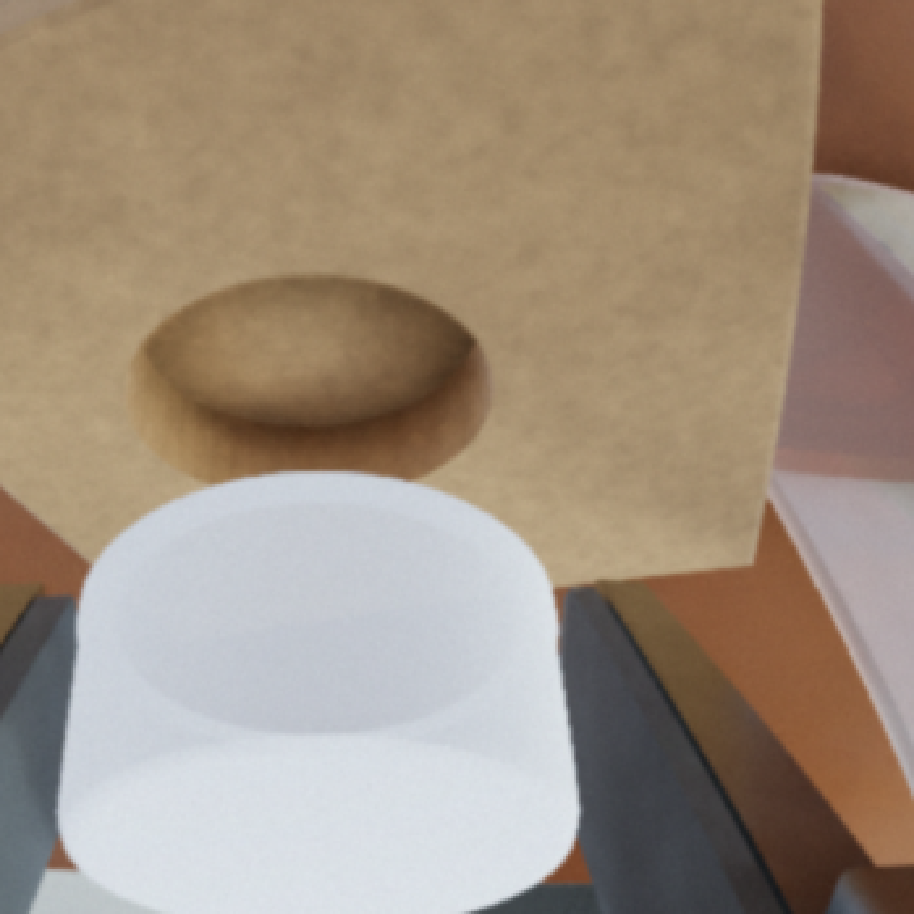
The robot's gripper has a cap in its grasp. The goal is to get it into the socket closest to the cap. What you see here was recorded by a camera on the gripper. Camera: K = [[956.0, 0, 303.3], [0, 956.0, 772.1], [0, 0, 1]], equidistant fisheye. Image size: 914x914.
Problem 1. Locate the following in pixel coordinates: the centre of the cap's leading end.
(317, 638)

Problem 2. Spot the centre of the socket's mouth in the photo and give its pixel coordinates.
(309, 404)

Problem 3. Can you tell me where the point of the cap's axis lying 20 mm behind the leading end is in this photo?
(318, 859)

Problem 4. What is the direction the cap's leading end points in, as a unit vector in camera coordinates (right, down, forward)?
[0.00, -0.89, 0.45]

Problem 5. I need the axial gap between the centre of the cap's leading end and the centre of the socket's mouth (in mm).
34.1 mm

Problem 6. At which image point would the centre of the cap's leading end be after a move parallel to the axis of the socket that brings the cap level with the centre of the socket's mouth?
(311, 336)

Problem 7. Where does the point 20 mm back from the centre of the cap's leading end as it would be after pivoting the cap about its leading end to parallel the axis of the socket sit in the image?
(321, 872)

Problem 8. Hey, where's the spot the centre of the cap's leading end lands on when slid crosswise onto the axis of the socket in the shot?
(314, 687)

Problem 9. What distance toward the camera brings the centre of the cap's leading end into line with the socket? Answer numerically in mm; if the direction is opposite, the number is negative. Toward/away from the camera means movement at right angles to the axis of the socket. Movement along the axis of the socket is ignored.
-11.5

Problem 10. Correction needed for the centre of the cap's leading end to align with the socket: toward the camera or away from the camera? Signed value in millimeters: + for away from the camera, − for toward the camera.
+11.5

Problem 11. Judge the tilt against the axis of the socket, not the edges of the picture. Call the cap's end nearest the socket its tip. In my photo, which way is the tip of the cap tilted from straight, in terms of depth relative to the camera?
Away from the camera

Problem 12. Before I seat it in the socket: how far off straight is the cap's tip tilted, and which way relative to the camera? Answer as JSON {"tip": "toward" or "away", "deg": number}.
{"tip": "away", "deg": 11}

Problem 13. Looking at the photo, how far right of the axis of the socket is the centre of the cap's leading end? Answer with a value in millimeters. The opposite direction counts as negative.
+0.3
